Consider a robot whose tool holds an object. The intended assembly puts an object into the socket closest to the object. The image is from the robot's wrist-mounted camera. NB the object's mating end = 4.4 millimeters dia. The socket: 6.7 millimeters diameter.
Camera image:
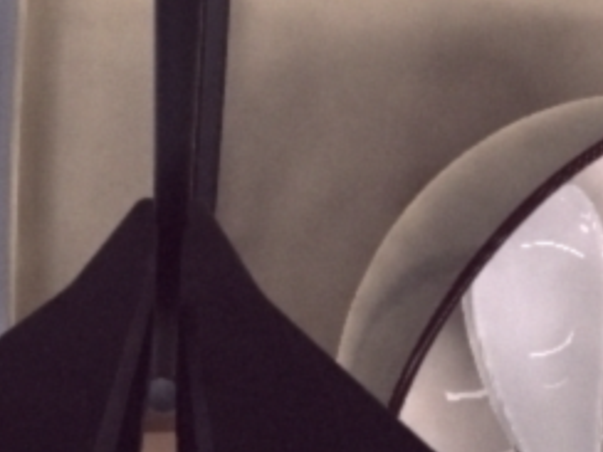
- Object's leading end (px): [164, 370]
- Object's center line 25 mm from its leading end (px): [168, 290]
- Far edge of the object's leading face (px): [167, 359]
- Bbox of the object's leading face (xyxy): [151, 359, 177, 381]
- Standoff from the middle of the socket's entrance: 3.9 mm
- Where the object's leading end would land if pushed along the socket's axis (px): [161, 380]
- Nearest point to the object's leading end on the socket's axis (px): [165, 385]

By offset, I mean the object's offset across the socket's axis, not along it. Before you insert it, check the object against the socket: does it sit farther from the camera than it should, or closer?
Farther

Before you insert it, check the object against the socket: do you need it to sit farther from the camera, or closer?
Closer

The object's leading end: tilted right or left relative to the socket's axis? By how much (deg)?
Right, 7°

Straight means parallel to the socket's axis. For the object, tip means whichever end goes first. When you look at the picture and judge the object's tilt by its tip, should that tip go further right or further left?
The tip should go further left.

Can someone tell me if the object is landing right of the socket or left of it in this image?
It's landing left of it.

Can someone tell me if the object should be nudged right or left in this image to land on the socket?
It should be nudged right.
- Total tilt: 7°
